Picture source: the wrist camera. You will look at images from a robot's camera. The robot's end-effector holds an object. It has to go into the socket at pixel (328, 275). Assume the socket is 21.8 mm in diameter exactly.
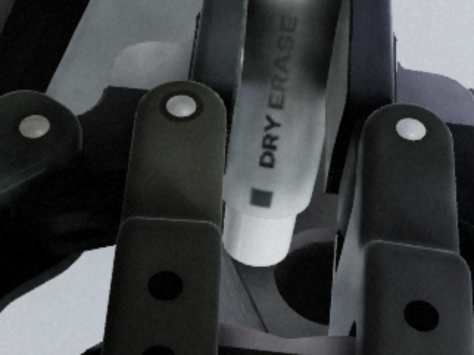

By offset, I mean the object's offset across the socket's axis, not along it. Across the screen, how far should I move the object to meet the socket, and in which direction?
15 mm to the right

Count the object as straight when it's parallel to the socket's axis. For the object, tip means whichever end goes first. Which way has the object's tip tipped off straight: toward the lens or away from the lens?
Toward the lens, by 17°.

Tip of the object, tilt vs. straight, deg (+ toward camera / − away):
17°

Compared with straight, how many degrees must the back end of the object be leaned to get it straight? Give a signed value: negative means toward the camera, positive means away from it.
-17°
